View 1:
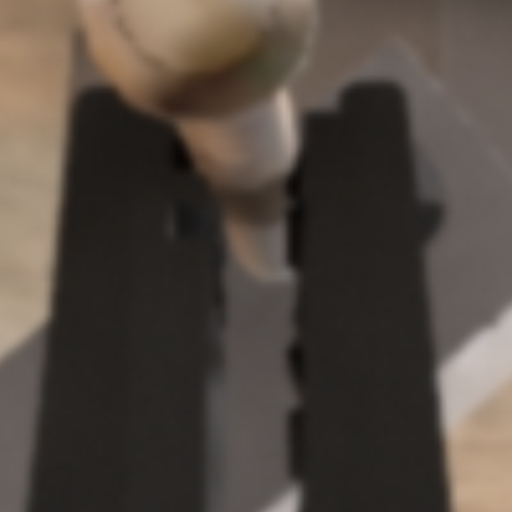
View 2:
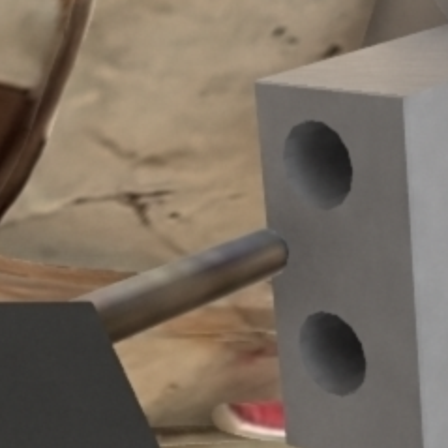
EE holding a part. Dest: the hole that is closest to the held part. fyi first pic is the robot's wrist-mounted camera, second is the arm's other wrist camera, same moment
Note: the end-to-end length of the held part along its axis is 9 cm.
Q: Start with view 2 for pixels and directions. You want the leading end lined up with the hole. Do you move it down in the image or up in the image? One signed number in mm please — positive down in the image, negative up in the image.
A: -7.1

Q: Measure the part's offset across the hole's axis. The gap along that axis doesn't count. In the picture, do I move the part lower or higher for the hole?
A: Move it higher in the picture.

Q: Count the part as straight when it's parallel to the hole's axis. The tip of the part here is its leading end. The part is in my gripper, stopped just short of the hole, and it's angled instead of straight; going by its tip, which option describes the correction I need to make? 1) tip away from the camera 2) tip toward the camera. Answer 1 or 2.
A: 2

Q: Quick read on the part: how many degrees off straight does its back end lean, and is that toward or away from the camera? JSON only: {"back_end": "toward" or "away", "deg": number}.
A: {"back_end": "toward", "deg": 6.4}

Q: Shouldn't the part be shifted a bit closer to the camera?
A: Yes

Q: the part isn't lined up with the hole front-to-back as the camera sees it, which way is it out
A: back, away from the camera

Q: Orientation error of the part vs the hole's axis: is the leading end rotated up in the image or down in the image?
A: Down

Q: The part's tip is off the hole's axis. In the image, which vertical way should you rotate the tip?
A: Up

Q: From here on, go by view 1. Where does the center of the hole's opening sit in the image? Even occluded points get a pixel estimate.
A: (377, 198)

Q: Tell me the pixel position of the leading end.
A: (275, 245)

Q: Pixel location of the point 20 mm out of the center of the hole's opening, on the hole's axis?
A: (347, 155)

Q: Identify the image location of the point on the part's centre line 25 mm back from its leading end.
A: (262, 203)

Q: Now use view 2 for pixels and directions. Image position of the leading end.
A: (274, 249)

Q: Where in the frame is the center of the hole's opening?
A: (317, 165)

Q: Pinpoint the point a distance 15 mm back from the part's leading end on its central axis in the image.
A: (187, 284)

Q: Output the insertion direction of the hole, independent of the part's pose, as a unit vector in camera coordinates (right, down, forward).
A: [0.66, -0.23, 0.72]

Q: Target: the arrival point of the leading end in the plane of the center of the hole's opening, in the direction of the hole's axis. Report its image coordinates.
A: (317, 230)

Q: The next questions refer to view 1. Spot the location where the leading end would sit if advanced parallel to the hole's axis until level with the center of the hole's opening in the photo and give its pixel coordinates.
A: (289, 259)

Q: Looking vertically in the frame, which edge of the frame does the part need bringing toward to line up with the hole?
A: The top edge
